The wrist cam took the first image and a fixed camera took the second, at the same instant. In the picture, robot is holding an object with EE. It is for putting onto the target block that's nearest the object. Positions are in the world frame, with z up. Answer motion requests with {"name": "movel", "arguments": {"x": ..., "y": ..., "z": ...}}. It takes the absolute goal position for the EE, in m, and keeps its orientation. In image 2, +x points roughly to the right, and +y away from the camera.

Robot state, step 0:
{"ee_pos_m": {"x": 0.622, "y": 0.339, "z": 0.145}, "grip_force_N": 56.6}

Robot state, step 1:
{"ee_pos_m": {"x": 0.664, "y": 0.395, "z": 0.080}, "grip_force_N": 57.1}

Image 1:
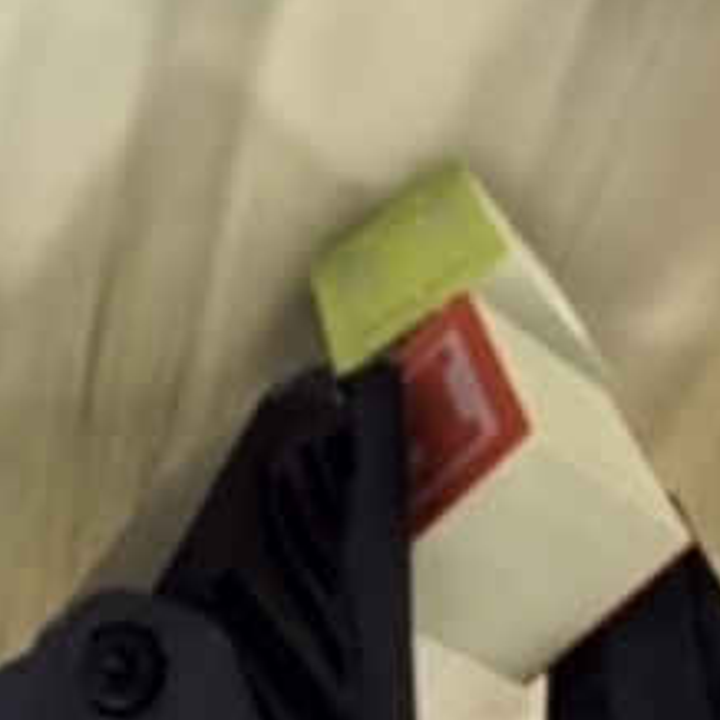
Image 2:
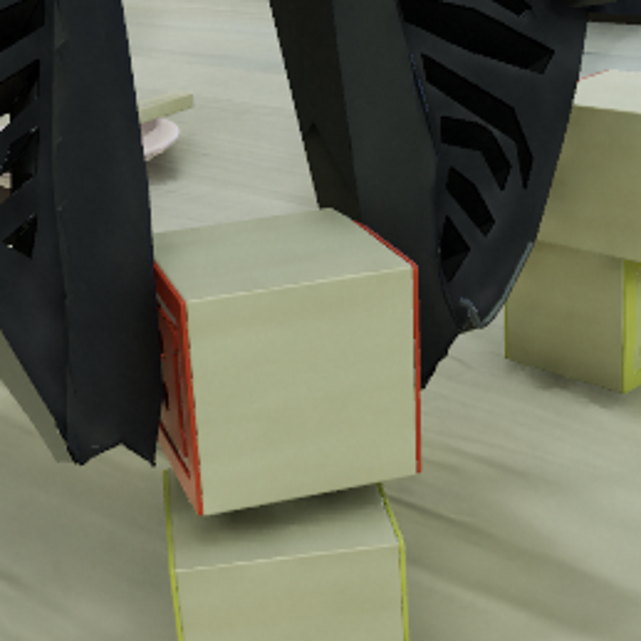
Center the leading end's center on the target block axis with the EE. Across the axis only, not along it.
{"name": "movel", "arguments": {"x": 0.663, "y": 0.391, "z": 0.080}}
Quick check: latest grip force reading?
57.1 N
